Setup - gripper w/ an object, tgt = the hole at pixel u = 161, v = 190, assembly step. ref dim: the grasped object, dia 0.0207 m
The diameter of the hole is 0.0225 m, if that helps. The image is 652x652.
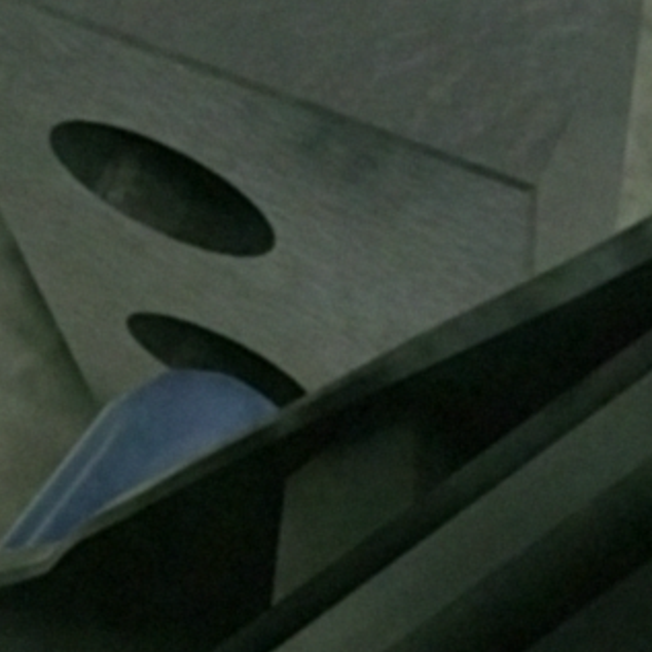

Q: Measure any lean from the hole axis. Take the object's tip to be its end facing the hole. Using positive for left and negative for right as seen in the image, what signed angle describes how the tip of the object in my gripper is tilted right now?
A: -10.4°

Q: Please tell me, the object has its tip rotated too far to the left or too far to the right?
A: Too far to the right.

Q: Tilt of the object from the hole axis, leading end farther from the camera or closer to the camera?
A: Farther

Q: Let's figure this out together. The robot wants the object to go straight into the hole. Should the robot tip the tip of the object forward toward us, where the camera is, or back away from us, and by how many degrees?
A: Forward toward us, 2.1 degrees.

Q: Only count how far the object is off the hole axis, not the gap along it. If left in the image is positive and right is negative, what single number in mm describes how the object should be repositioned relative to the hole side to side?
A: +16 mm
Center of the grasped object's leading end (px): [252, 410]
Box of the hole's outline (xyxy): [49, 120, 275, 257]
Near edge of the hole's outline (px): [176, 149]
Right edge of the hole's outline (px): [274, 247]
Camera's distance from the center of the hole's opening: 20.1 cm
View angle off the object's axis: 72.7 deg
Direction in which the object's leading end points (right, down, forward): [0.58, -0.76, 0.30]
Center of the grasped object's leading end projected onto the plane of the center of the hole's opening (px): [322, 269]
